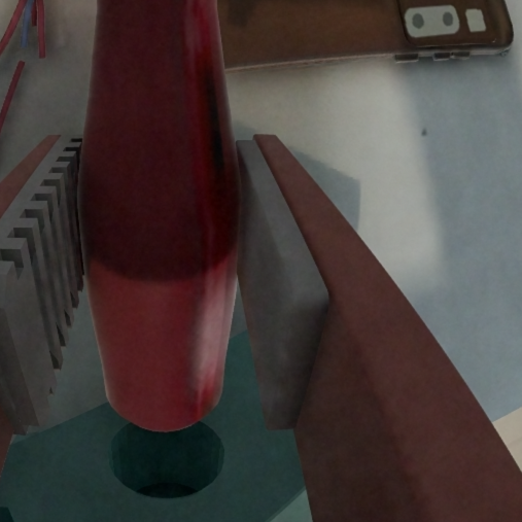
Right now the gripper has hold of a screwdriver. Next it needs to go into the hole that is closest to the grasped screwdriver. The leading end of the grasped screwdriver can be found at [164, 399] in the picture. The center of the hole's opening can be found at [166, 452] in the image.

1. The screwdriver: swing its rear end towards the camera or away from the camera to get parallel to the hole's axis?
away

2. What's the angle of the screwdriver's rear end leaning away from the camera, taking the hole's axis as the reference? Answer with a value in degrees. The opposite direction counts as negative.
-5

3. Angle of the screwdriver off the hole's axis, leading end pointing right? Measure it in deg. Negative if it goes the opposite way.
1

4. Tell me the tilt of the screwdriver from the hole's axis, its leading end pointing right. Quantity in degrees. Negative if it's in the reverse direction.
1

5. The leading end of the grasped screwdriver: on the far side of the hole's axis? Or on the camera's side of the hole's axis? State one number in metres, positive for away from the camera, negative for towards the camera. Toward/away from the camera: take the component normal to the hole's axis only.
0.0018

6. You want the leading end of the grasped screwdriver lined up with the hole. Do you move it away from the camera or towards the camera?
towards
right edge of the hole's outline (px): [224, 451]
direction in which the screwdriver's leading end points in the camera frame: [0.00, 0.91, 0.41]
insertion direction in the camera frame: [-0.01, 0.95, 0.32]
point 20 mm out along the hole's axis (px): [166, 385]
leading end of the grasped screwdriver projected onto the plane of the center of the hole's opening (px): [164, 446]
